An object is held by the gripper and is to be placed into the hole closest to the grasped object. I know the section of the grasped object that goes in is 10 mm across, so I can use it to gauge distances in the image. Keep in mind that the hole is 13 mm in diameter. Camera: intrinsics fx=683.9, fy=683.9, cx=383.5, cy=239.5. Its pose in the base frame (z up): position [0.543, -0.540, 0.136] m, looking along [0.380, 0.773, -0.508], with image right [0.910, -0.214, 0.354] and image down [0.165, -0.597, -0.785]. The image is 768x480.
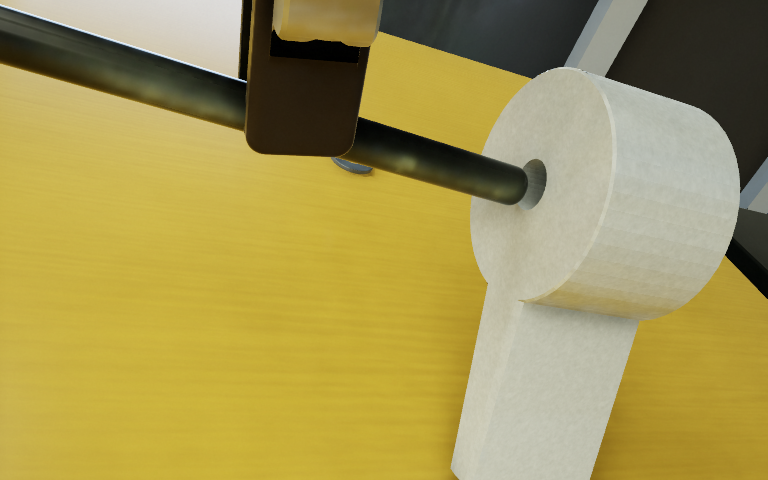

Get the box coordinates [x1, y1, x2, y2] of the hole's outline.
[515, 158, 546, 210]

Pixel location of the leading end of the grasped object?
(520, 188)

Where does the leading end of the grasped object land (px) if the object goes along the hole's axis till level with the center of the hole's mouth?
(527, 190)

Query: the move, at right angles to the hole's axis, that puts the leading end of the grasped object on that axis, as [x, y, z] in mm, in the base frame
[0.0, 0.1, 1.6]

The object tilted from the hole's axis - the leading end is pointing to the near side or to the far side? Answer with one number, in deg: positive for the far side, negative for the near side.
3

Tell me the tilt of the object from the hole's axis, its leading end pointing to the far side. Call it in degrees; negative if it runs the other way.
3

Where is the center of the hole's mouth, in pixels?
(530, 184)

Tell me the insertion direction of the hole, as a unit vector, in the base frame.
[1.00, 0.00, 0.00]

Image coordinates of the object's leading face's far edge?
(510, 185)

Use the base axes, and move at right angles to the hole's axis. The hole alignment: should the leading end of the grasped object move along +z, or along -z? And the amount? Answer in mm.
2 mm +z

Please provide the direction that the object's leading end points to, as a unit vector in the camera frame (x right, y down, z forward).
[0.88, 0.20, 0.43]

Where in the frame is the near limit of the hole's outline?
(545, 187)

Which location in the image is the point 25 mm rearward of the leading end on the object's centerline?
(435, 163)

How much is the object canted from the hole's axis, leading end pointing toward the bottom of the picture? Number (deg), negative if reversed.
3

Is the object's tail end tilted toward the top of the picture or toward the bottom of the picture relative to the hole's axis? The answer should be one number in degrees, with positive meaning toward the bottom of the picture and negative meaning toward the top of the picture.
-3

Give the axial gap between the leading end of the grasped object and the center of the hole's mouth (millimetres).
2
